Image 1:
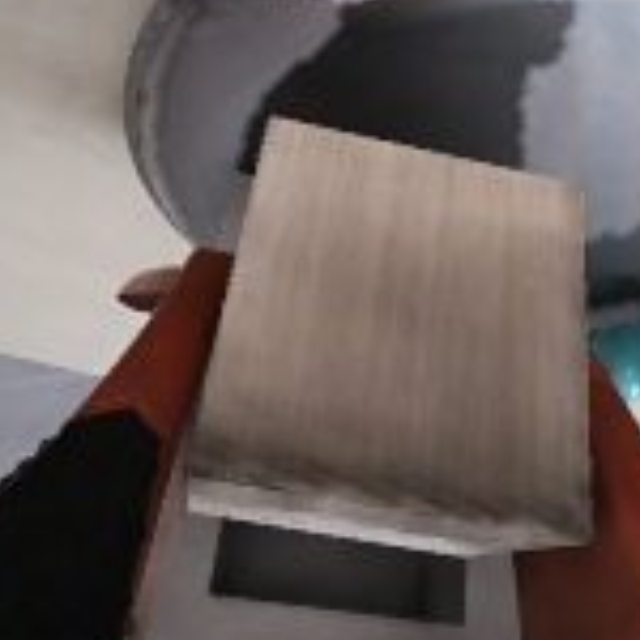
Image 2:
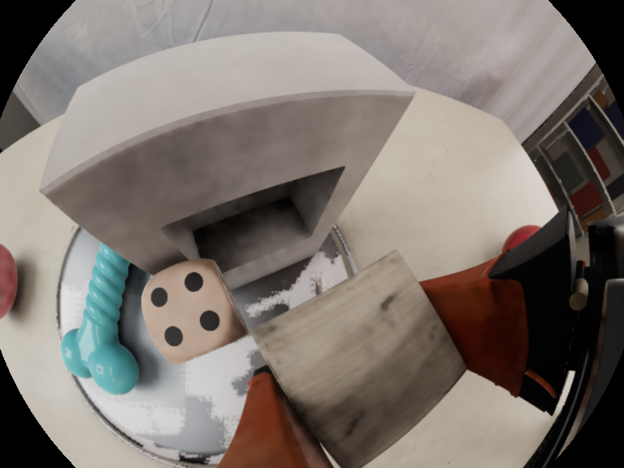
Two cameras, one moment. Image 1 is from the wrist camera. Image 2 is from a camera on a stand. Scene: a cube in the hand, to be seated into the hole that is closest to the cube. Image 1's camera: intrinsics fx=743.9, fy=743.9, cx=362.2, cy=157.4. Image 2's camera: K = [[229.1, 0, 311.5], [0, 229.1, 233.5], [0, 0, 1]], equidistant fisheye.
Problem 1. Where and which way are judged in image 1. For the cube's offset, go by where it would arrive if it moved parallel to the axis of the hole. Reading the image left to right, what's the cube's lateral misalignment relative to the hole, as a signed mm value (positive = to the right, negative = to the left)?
-7.7 mm
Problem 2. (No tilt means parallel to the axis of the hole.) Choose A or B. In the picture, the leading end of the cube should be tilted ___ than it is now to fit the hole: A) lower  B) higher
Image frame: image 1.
A
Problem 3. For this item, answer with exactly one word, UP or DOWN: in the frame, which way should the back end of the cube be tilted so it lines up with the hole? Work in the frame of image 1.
UP
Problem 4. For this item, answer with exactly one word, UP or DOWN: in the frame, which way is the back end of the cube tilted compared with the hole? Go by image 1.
DOWN
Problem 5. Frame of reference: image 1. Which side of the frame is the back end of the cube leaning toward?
Left
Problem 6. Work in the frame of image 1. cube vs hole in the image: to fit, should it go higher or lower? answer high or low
low
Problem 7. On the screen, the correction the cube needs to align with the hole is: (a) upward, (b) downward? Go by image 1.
(b) downward
